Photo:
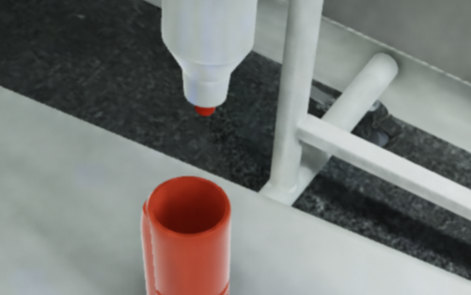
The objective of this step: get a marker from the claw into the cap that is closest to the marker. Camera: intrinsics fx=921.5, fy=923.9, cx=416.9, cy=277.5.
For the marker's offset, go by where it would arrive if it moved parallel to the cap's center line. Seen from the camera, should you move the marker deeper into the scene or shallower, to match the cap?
Deeper
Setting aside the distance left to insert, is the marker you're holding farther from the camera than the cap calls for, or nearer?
Nearer
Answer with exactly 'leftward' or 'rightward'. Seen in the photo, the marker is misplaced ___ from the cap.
rightward
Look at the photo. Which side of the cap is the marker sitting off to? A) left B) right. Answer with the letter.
B
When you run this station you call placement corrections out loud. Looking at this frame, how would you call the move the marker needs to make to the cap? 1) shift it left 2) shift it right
1
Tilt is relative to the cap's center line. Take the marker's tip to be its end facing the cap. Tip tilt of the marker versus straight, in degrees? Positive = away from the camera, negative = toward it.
-4°
